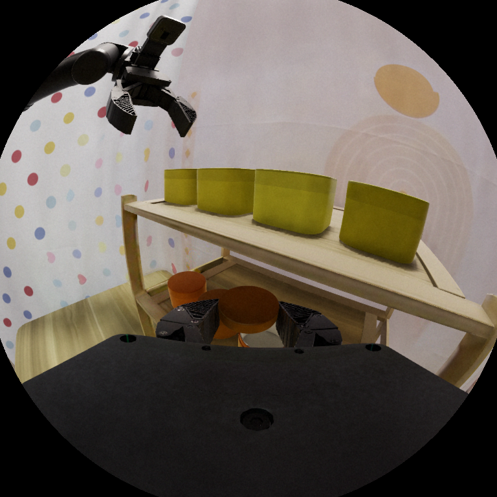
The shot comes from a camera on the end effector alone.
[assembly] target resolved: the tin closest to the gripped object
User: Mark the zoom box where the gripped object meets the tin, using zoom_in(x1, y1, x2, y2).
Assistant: zoom_in(180, 250, 340, 410)
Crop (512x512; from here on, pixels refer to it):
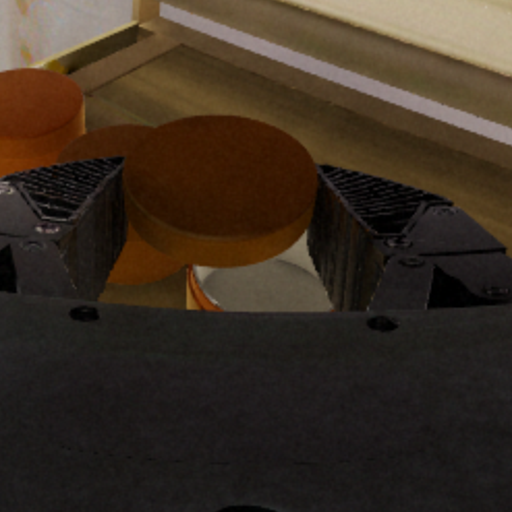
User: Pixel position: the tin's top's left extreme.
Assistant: (191,251)
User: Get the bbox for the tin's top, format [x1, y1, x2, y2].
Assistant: [191, 206, 354, 325]
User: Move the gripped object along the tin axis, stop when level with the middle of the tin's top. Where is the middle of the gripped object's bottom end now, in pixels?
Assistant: (214,258)
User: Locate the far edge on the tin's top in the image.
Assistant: (277,206)
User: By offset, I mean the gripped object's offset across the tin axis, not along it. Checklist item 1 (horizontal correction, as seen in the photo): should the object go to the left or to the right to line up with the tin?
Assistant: Right
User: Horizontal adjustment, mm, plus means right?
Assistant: 17.8 mm
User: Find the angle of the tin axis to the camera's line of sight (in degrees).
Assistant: 41.8°
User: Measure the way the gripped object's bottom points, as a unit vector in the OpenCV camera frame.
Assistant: [-0.04, 0.92, 0.39]
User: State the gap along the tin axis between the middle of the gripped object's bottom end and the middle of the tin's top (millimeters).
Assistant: 25.6 mm
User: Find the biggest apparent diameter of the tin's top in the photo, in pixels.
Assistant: 164 px
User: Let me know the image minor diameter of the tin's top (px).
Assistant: 119 px
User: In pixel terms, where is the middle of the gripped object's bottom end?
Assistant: (219,198)
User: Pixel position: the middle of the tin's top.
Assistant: (273,261)
